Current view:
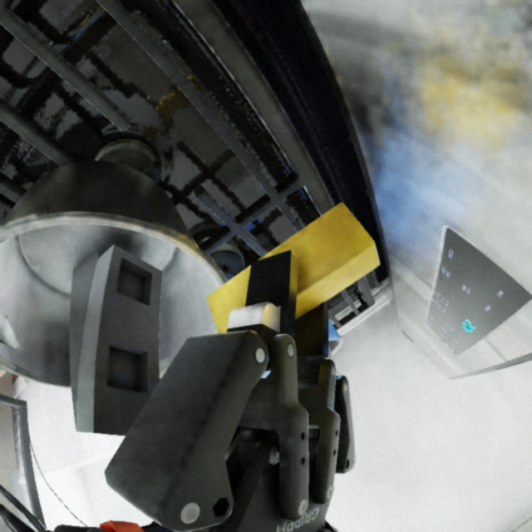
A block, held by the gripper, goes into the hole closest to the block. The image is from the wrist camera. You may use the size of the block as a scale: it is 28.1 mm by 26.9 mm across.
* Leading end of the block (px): (228, 323)

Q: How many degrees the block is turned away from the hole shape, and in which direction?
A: 8.1° counterclockwise

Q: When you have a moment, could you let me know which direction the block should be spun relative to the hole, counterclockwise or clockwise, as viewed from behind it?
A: Clockwise

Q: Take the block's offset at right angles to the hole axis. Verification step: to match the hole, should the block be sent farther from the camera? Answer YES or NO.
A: NO

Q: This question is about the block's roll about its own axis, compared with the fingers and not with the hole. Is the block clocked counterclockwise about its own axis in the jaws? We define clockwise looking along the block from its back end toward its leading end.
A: Yes
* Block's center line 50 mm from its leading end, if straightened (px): (313, 287)
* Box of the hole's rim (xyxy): [106, 339, 147, 393]
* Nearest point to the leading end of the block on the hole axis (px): (217, 335)
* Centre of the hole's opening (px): (128, 367)
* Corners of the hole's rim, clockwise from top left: (109, 339), (147, 351), (147, 393), (106, 385)

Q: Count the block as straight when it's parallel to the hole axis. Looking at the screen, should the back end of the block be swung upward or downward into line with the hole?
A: downward

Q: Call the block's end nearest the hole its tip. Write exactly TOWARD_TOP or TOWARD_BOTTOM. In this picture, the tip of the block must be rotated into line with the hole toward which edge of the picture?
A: TOWARD_TOP

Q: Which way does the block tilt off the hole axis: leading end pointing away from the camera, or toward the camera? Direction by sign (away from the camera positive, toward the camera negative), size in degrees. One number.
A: -6.9

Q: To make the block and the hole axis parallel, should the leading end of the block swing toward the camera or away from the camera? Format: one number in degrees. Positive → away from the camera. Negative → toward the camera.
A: +6.9
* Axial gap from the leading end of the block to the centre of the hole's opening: 82.3 mm
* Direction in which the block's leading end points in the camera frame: [-0.80, 0.55, 0.22]
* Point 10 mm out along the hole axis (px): (136, 365)

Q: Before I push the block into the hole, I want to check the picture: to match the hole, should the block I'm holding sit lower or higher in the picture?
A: lower

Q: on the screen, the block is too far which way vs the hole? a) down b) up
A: b
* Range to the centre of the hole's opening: 19.7 cm
